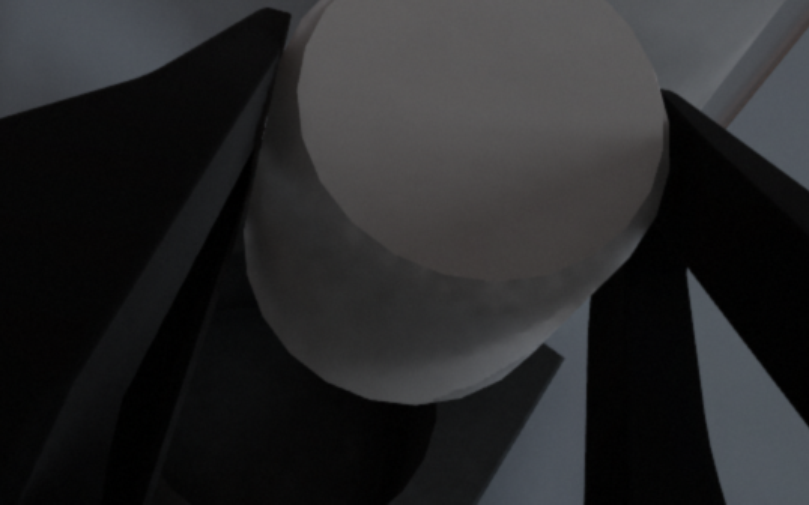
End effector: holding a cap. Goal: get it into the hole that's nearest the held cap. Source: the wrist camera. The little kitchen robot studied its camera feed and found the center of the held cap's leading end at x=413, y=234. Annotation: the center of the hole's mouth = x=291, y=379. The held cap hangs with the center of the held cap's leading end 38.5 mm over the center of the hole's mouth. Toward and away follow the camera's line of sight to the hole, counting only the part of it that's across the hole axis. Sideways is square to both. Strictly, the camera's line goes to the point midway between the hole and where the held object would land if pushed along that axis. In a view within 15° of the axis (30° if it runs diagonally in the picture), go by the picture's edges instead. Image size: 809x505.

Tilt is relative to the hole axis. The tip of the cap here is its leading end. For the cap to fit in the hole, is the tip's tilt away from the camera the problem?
Yes
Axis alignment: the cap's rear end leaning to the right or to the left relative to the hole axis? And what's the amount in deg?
Left, 1°
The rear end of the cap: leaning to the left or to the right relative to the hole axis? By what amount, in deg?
Left, 1°
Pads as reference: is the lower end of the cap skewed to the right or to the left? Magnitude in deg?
0°
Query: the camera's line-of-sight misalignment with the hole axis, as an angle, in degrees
30°
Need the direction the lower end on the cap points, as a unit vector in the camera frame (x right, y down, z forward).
[-0.19, 0.46, 0.87]
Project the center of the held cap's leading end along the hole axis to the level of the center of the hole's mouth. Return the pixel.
x=321, y=394
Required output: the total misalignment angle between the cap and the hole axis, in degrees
14°
